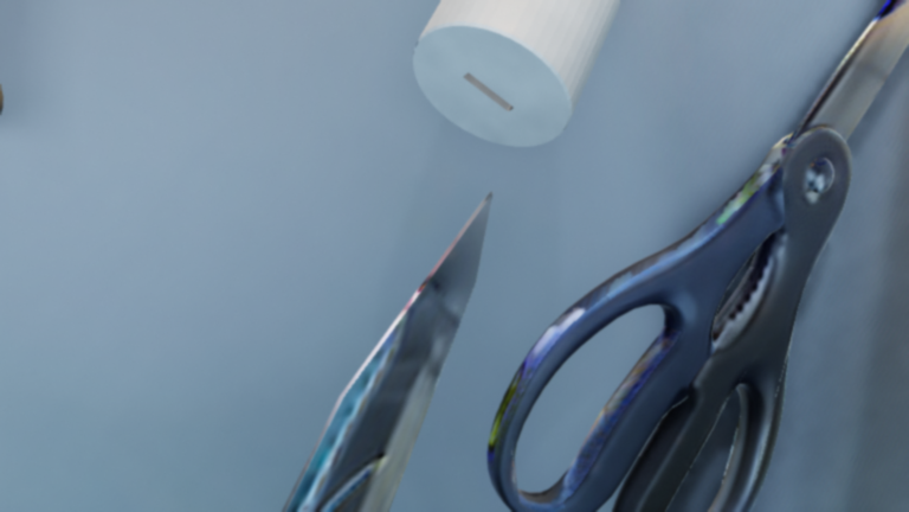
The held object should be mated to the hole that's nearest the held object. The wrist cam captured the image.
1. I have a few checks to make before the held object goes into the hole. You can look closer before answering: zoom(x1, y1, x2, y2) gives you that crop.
zoom(250, 10, 700, 460)
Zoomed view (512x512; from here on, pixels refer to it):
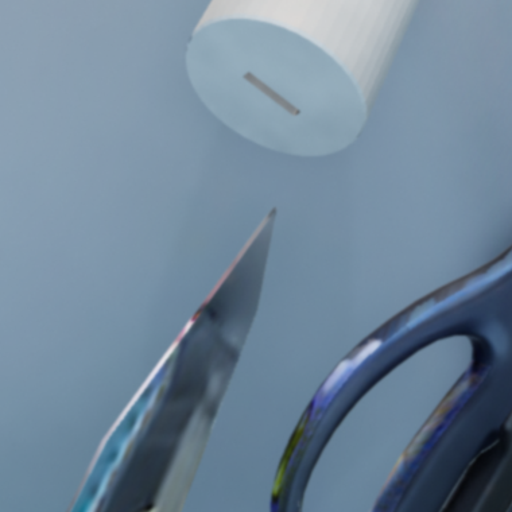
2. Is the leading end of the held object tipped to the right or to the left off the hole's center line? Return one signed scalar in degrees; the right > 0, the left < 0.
-1
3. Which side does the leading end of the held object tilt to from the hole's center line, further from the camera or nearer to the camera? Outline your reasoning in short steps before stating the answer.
Leading end at [274, 207]
30 mm back along its center line: [201, 371]
If it were straight, that would be at [199, 367]
The difference has a component of 3.4 px further from the camera
At about 1.49 px/mm, that's 3.4 / 1.49 = 2.3 mm
Its back end leans asin(2.3 / 30) = 4° that way, so its leading end points nearer to the camera
So: nearer
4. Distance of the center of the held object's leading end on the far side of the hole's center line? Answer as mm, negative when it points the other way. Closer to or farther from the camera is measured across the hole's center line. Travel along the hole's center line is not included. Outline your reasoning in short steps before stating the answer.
Leading end at [274, 207], hole at [272, 94]
Gap along the axis ≈ 16.1 mm
Pushed straight in, it lands at [309, 133]
Its miss has a component of 17.9 px further from the camera
Scale that way ≈ 3.44 px/mm
Offset = 17.9 / 3.44 = 5.2 mm
So: +5.2
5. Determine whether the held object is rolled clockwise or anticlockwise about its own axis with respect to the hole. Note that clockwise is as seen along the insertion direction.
clockwise
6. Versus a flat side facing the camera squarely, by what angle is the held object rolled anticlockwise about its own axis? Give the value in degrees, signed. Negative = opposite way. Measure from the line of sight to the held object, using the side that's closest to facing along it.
-34
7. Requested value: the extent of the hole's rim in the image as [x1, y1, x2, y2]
[242, 71, 301, 116]
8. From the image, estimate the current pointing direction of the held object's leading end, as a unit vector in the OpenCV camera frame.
[0.40, -0.87, 0.28]
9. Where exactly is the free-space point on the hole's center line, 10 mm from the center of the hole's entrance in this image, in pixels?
[248, 140]
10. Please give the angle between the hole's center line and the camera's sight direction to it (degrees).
54
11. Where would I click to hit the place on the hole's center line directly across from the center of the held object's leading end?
[233, 170]
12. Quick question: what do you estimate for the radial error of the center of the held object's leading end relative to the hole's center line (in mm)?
10.1
